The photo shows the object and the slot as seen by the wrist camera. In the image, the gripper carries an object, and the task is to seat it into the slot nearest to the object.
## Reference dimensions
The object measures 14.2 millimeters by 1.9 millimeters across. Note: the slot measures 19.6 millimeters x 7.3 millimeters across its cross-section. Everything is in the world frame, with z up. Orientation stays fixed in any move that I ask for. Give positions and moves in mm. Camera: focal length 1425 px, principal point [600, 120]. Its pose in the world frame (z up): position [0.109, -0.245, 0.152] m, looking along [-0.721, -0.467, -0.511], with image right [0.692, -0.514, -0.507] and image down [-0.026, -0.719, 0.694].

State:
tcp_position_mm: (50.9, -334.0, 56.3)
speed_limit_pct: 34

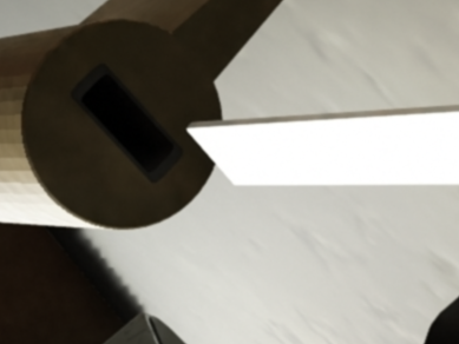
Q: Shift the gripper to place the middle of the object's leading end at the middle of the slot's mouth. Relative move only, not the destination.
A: (-21.0, 8.4, 0.3)
